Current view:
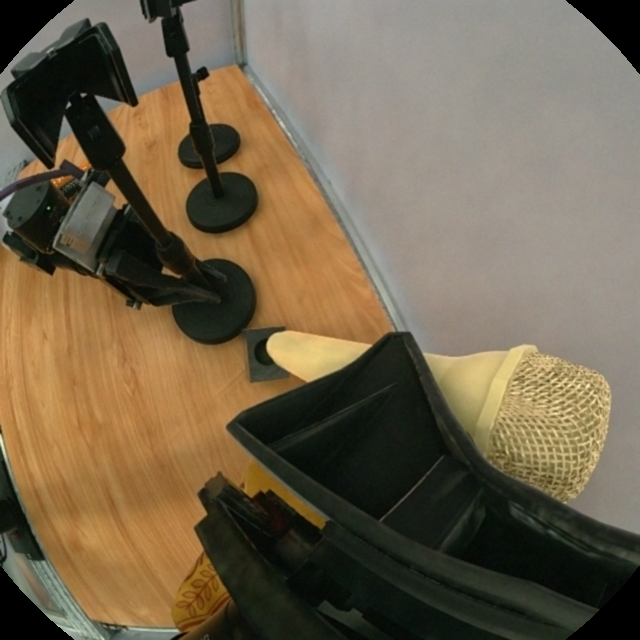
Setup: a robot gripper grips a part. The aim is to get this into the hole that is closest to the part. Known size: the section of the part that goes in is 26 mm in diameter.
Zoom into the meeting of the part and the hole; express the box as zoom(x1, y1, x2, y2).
zoom(230, 270, 350, 390)
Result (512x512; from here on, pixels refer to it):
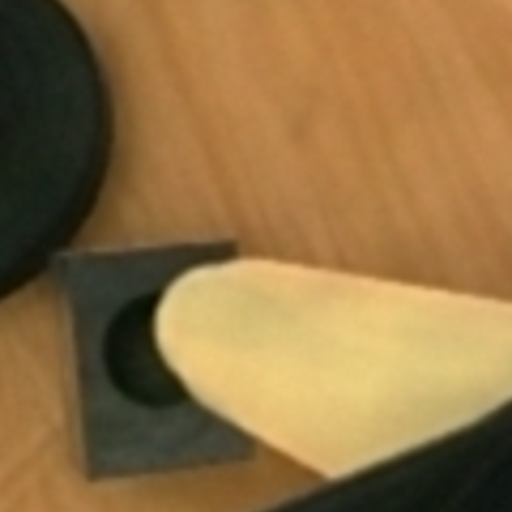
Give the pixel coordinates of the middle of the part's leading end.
(210, 324)
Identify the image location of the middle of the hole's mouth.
(159, 350)
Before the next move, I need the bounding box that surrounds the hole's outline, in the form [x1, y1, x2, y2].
[103, 292, 215, 407]
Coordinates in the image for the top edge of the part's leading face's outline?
(212, 265)
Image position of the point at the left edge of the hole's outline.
(102, 351)
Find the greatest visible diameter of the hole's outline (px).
116 px
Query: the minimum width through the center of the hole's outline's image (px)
112 px
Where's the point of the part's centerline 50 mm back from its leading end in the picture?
(314, 362)
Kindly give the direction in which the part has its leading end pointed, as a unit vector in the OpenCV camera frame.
[-0.49, -0.05, 0.87]
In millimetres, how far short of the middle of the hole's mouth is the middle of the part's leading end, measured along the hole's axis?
Can't tell exactly when looking along the axis: about 8 to 37 mm. A side view would help.
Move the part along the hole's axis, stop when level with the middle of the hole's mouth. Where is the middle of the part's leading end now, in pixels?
(172, 316)
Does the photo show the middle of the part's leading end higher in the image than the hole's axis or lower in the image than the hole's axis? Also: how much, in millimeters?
Higher, 8.0 mm
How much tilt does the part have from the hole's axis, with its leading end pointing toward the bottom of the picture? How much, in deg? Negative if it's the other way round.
-4
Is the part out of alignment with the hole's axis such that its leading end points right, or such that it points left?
Left
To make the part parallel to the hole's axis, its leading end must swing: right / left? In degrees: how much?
Right, 4°
